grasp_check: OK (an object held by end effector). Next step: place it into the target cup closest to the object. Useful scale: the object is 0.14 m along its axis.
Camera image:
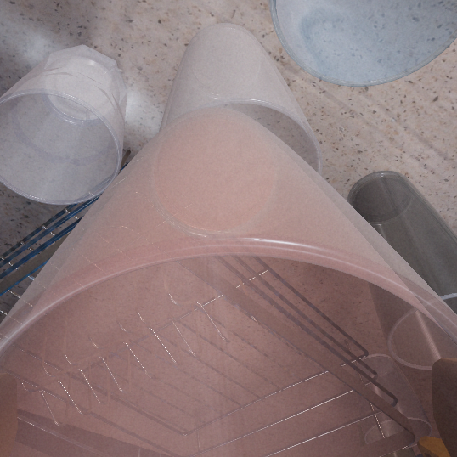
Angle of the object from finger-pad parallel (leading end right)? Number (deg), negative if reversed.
-1
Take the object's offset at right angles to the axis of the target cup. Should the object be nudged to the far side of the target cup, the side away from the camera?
Yes
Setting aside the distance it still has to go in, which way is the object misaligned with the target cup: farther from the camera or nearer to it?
Nearer
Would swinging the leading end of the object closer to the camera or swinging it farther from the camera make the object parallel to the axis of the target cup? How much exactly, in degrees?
closer, 17°
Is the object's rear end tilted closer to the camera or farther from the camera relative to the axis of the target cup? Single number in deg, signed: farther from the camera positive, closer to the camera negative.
-17
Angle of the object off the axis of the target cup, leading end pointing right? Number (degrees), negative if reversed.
-1
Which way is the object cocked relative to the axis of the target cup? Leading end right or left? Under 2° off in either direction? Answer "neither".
neither
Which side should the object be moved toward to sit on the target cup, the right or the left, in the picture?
right
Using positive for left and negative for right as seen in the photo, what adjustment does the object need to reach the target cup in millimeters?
-11 mm
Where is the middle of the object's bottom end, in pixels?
[213, 170]
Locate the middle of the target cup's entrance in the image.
[237, 175]
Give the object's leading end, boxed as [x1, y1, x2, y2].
[148, 106, 278, 229]
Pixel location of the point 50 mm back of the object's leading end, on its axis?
[216, 220]
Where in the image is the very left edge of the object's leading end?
[148, 175]
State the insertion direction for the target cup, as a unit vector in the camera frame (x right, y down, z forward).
[-0.02, -0.53, 0.85]
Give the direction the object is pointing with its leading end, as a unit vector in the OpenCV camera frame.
[-0.02, -0.25, 0.97]
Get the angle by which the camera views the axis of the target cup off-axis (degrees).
38°
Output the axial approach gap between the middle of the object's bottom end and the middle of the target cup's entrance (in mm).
12 mm
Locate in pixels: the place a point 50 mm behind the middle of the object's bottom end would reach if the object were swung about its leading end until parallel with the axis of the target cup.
[217, 256]
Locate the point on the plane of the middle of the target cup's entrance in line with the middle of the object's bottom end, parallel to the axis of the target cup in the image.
[212, 154]
